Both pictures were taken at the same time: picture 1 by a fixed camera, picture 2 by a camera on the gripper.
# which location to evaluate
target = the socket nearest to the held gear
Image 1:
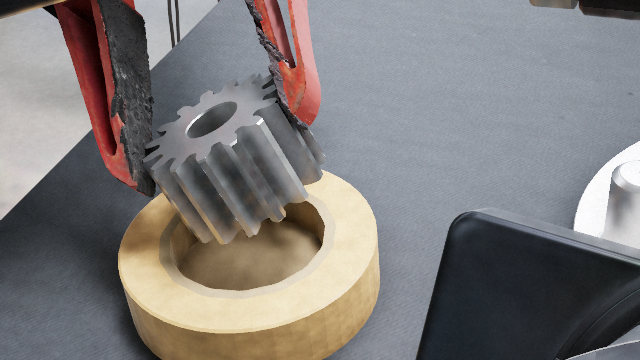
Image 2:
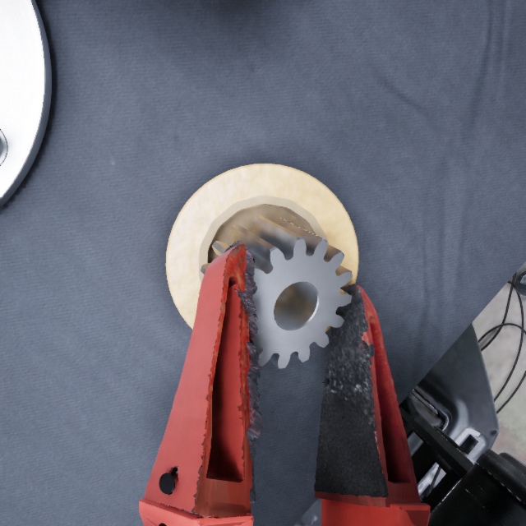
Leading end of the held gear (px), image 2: [256, 275]
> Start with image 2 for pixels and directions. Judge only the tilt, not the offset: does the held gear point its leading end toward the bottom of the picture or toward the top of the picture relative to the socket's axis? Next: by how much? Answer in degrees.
13° up
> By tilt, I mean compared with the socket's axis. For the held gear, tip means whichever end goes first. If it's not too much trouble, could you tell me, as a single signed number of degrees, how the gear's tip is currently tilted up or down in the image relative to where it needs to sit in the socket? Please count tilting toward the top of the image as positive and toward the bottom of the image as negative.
+13°
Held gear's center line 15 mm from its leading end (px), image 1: [230, 150]
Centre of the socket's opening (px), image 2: [266, 263]
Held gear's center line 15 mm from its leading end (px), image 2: [279, 292]
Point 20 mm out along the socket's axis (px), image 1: [237, 178]
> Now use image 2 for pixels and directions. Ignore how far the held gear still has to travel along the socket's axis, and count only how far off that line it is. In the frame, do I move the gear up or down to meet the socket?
up
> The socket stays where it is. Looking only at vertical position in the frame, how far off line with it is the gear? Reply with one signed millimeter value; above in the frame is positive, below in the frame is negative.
-2.4 mm
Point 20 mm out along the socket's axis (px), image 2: [277, 272]
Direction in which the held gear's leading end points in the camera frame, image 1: [0.45, 0.76, 0.47]
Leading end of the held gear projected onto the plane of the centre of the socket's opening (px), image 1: [263, 224]
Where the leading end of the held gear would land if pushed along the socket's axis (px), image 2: [251, 270]
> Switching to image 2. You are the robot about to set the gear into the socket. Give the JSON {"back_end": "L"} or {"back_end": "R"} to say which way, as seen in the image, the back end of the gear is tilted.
{"back_end": "R"}
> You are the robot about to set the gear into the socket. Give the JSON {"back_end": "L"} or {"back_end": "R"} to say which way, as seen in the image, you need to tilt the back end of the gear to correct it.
{"back_end": "L"}
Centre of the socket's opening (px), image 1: [247, 235]
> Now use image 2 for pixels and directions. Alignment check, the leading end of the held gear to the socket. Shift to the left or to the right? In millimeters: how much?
5.5 mm right
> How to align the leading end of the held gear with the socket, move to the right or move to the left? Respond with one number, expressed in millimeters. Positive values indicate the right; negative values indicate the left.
5.5
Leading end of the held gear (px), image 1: [257, 192]
